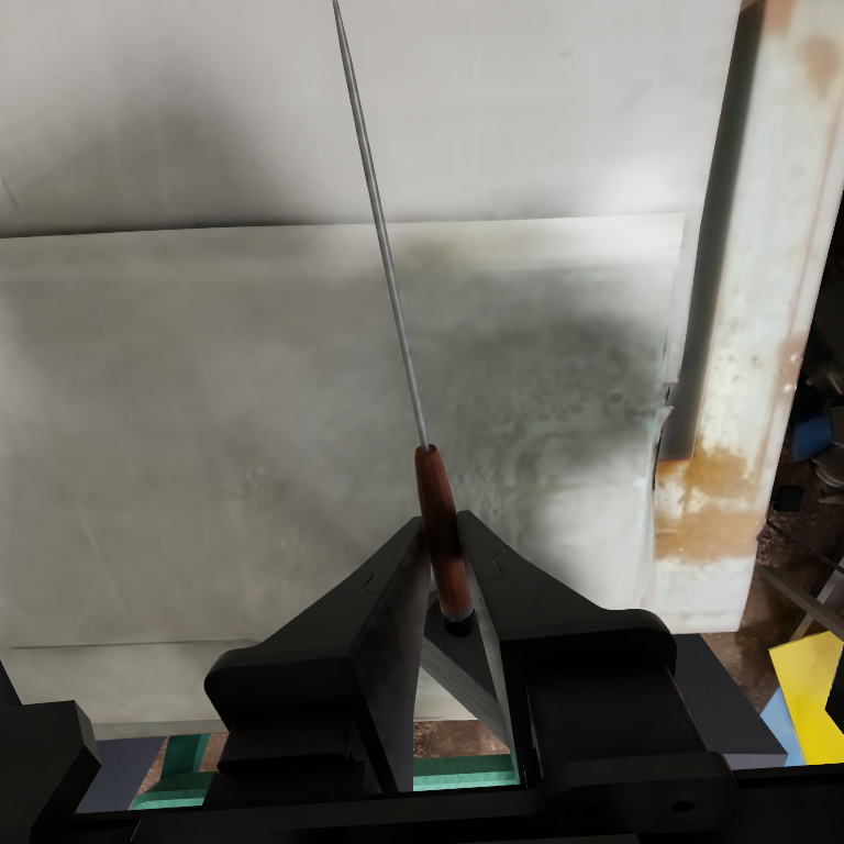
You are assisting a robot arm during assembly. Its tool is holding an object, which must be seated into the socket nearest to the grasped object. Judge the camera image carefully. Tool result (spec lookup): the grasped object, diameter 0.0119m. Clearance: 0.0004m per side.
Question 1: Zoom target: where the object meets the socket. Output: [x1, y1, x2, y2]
[390, 500, 540, 650]
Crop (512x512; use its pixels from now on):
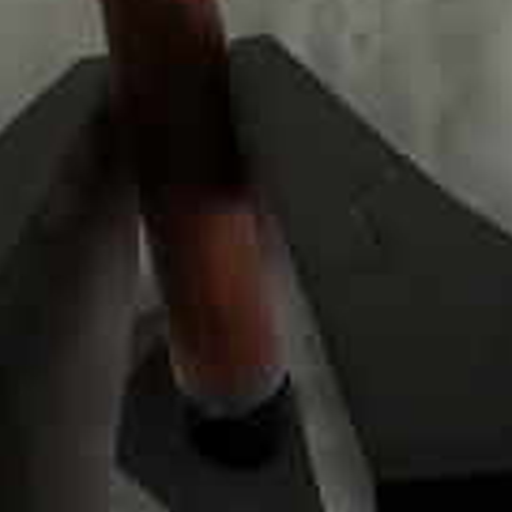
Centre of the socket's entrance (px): (236, 406)
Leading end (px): (233, 372)
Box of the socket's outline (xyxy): [176, 346, 296, 469]
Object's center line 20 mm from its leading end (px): (206, 242)
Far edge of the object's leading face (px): (241, 327)
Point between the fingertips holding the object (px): (193, 73)
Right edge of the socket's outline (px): (296, 416)
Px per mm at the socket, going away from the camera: 9.6
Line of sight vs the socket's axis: 19°
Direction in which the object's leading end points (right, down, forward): [0.17, 0.85, 0.51]
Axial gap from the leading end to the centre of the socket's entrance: 6 mm
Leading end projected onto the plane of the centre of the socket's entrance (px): (231, 392)
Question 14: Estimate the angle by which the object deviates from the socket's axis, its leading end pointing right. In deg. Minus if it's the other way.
12
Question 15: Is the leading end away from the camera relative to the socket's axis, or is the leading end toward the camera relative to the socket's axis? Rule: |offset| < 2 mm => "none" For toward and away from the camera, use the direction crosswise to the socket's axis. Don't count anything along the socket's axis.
none
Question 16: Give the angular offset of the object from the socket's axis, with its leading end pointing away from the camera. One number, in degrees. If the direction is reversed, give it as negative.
-15
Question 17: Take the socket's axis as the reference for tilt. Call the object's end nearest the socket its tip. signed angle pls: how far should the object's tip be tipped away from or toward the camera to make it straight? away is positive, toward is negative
+15°
